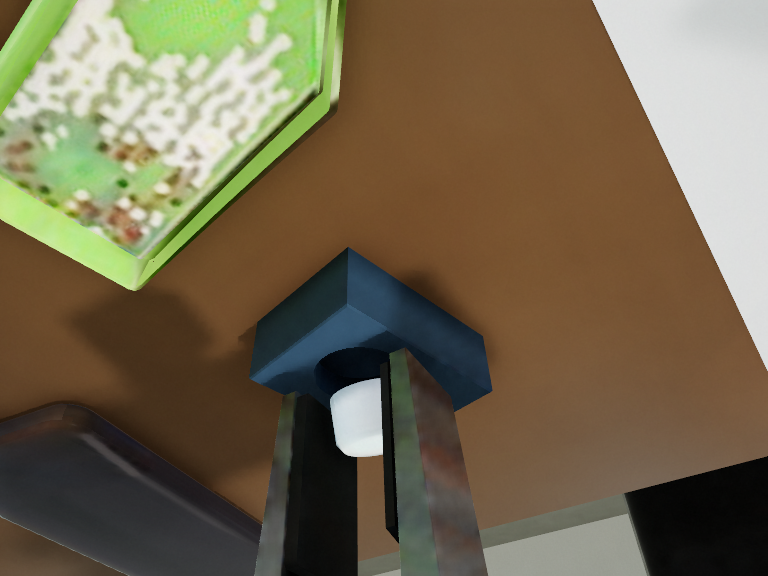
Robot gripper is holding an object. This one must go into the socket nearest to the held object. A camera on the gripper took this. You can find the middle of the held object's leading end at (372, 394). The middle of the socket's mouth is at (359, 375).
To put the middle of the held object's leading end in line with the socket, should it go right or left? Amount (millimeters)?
3 mm left
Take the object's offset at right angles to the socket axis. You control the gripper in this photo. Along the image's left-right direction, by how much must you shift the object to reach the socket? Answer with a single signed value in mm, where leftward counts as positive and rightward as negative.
+3 mm
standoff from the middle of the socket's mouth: 6 mm
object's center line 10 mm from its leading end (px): (379, 433)
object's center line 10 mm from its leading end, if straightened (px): (373, 429)
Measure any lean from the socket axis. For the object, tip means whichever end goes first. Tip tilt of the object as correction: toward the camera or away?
As correction, the tip should be tilted 14° away from the camera.
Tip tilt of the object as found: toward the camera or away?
As found, the tip is tilted 14° toward the camera.
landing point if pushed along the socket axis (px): (372, 374)
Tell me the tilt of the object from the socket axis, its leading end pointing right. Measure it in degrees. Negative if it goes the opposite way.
-9
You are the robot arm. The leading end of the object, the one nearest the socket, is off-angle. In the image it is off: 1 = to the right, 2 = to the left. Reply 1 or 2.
2
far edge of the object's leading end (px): (371, 408)
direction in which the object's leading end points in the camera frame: [-0.18, -0.86, 0.48]
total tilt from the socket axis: 17°
